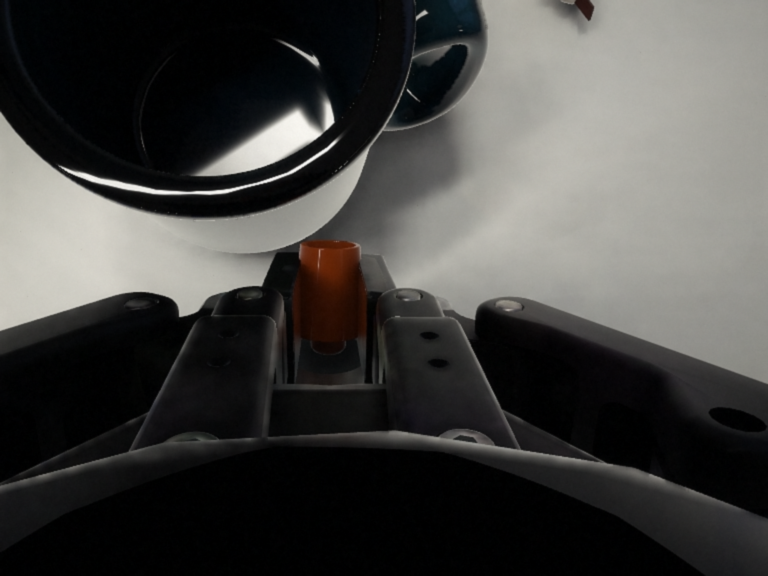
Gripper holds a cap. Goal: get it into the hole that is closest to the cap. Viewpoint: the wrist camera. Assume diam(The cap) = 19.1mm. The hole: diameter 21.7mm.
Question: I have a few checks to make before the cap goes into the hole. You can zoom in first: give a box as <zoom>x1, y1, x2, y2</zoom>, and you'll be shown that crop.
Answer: <zoom>220, 210, 440, 430</zoom>
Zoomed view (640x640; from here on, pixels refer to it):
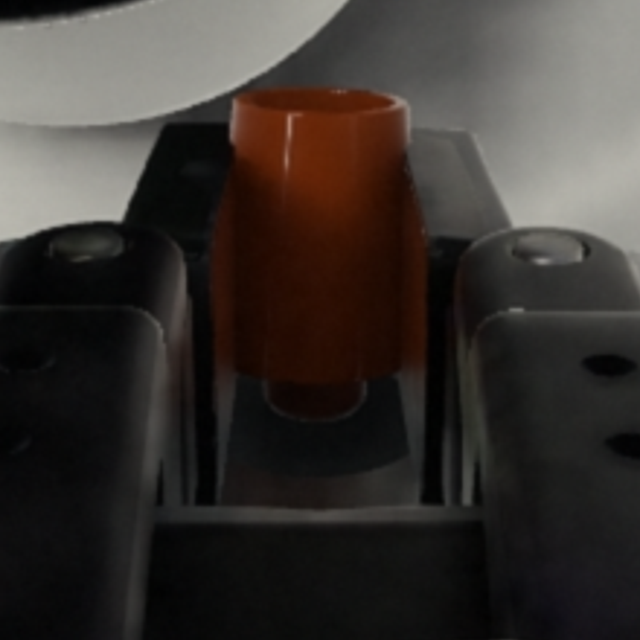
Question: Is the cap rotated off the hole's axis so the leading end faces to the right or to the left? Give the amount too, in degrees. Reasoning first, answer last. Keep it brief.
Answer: Leading end at (314, 408)
20 mm back along its center line: (319, 194)
If it were straight, that would be at (321, 206)
The difference has a component of 2.3 px to the left
At about 11.44 px/mm, that's 2.3 / 11.44 = 0.2 mm
Its rear end leans asin(0.2 / 20) = 1° that way, so its leading end points to the right
Answer: right, 1 degree
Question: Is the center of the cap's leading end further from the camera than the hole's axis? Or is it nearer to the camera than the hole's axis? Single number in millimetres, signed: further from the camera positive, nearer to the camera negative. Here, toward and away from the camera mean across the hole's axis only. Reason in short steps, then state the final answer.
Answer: Leading end at (314, 408), hole at (314, 415)
Gap along the axis ≈ 1.6 mm
Pushed straight in, it lands at (314, 423)
Its miss has a component of 8.3 px nearer to the camera
Scale that way ≈ 5.4 px/mm
Offset = 8.3 / 5.4 = 1.5 mm
Answer: -1.5
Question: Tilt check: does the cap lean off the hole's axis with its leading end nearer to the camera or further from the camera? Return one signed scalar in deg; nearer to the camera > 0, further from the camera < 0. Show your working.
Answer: If it were straight, the cap would be seen about 61° from end-on
It's seen about 71° from end-on
Its rear end leans 71 - 61 = 10° further from the camera, so its leading end points nearer to the camera
Answer: 10
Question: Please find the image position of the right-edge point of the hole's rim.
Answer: (430, 417)
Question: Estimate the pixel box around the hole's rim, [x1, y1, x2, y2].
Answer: [195, 360, 430, 477]
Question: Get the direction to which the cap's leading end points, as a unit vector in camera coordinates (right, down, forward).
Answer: [-0.04, 0.97, 0.22]
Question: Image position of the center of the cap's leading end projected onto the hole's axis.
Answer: (314, 400)
